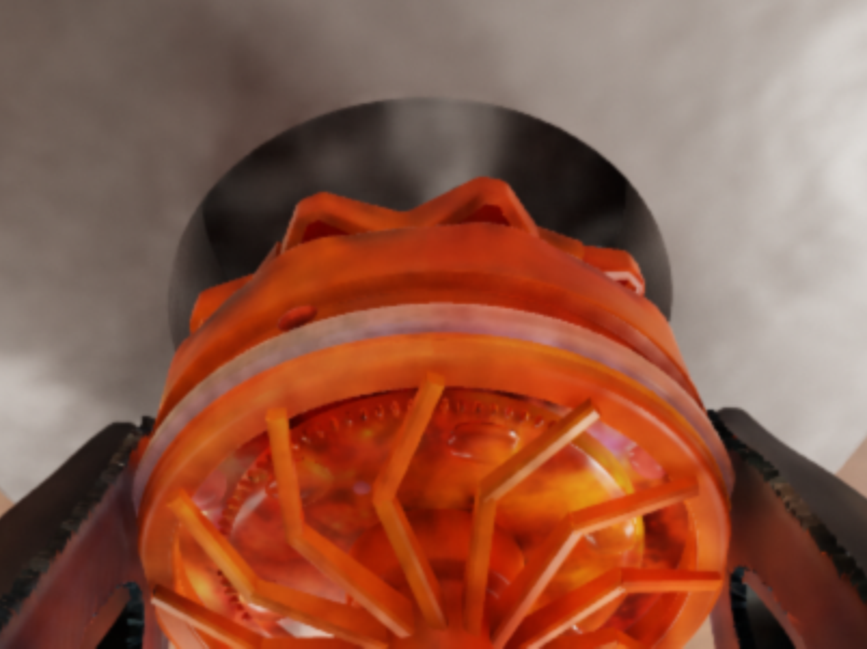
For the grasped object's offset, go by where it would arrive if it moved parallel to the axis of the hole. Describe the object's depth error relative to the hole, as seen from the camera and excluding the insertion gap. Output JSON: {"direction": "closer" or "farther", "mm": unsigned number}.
{"direction": "farther", "mm": 3.8}
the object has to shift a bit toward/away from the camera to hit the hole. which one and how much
toward, 3.8 mm
